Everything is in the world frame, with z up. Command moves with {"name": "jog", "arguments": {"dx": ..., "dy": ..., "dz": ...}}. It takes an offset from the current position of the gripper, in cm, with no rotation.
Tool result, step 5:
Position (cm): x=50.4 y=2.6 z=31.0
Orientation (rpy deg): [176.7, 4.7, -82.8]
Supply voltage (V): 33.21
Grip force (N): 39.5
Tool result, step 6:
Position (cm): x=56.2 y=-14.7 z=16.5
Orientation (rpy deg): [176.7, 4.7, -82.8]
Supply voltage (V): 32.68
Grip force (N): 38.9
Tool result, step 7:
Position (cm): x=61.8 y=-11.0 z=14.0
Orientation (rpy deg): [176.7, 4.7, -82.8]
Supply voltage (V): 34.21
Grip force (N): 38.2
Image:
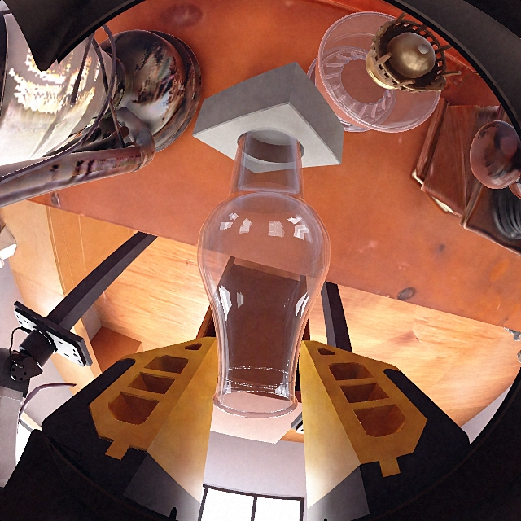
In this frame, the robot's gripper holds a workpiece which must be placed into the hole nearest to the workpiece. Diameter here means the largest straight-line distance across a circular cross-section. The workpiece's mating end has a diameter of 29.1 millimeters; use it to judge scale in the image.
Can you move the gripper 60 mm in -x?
{"name": "jog", "arguments": {"dx": -6.0, "dy": 0.0, "dz": 0.0}}
